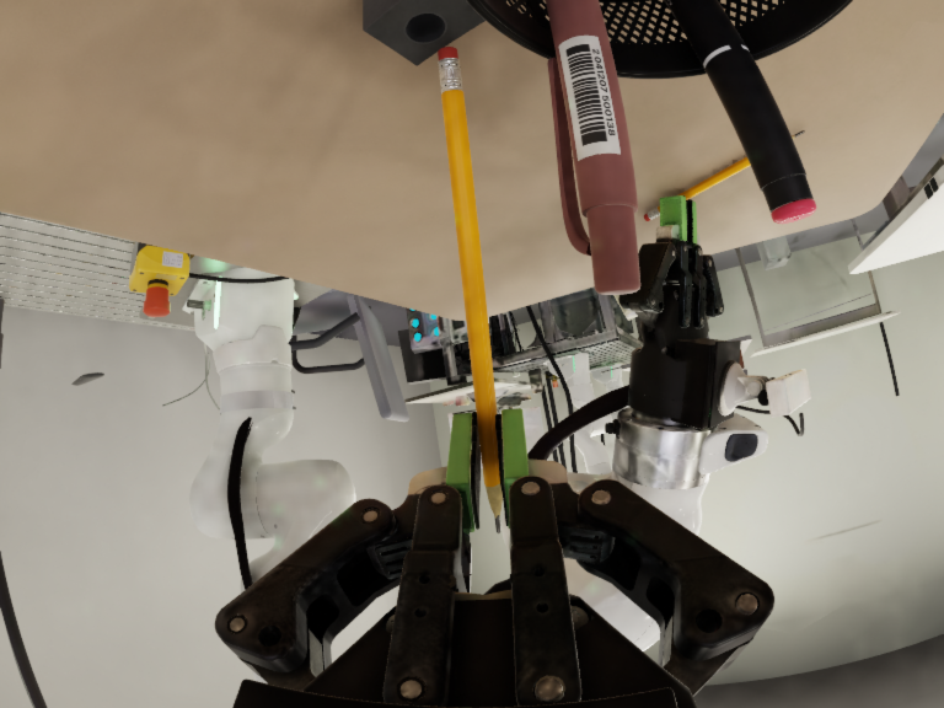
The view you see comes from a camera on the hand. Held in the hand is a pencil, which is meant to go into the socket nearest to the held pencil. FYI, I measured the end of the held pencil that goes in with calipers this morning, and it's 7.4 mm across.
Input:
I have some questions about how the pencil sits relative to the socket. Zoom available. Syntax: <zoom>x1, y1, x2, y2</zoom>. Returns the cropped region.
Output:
<zoom>360, 0, 500, 140</zoom>
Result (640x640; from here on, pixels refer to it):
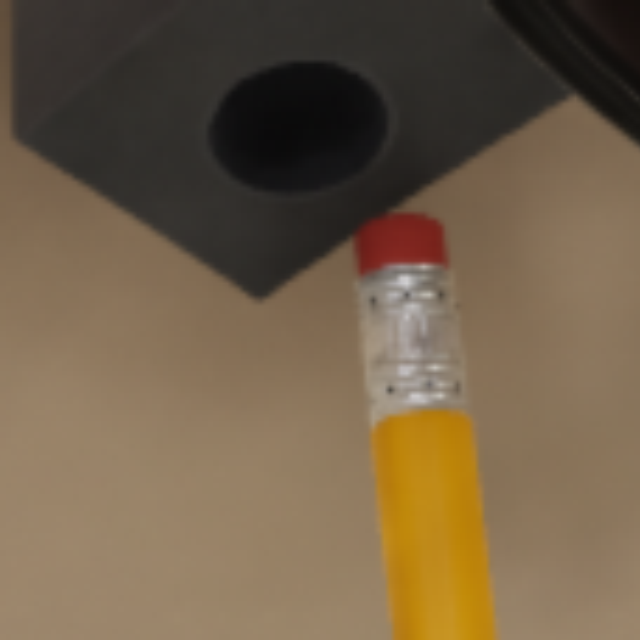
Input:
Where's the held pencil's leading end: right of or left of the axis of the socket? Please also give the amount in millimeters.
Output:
5.8 mm right
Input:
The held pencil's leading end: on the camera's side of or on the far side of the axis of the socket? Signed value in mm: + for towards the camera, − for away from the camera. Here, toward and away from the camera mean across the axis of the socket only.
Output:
-9.1
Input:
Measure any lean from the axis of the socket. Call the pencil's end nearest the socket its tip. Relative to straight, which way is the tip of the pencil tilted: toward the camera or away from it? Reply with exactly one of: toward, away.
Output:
toward
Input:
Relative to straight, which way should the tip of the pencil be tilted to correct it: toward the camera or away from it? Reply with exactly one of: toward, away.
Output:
away
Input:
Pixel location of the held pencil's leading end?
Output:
[398, 228]
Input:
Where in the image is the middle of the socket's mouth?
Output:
[298, 129]
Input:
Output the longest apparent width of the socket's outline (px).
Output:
181
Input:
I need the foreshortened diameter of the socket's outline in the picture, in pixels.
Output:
130
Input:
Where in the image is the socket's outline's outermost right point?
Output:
[388, 113]
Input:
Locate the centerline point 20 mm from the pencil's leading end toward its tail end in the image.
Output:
[425, 466]
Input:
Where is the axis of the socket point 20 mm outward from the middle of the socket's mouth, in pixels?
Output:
[326, 298]
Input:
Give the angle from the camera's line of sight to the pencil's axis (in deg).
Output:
66
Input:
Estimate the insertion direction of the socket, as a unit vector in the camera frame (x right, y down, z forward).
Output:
[-0.15, -0.97, 0.18]
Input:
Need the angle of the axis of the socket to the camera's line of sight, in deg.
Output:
37
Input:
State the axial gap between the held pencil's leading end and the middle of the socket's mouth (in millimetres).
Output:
3.1
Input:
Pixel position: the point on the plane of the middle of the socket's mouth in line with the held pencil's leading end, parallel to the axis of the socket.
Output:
[393, 203]
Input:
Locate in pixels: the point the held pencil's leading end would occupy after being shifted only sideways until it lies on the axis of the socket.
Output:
[302, 153]
